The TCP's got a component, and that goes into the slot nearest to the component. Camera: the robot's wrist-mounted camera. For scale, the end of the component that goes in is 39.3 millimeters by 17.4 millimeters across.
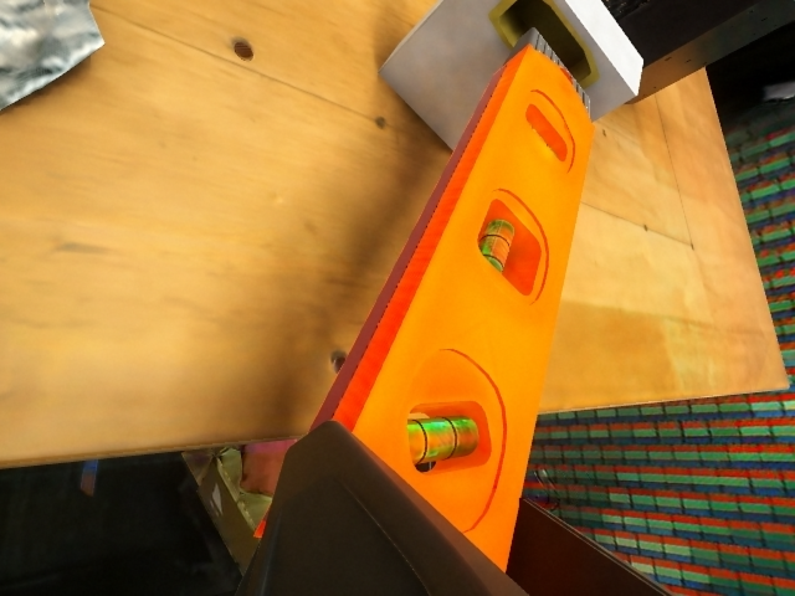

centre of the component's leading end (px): (554, 69)
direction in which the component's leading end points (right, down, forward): [0.35, -0.71, 0.61]
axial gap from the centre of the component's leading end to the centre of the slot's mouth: 0.6 cm
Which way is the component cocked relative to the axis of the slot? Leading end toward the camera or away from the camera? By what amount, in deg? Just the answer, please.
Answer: 5° away
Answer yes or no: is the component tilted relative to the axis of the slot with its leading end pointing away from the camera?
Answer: yes
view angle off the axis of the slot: 26°
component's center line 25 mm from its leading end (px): (545, 96)
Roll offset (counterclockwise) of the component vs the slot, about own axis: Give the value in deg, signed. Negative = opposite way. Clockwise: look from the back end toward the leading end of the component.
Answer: 0
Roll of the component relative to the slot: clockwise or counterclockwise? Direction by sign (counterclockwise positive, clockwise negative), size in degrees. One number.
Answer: 0
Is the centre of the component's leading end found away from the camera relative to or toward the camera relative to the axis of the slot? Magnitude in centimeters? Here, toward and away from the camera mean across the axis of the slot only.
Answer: 0.5 cm away
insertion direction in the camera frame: [0.36, -0.76, 0.55]
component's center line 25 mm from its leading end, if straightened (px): (543, 101)
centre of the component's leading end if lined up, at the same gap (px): (542, 52)
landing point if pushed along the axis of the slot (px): (557, 62)
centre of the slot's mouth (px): (545, 45)
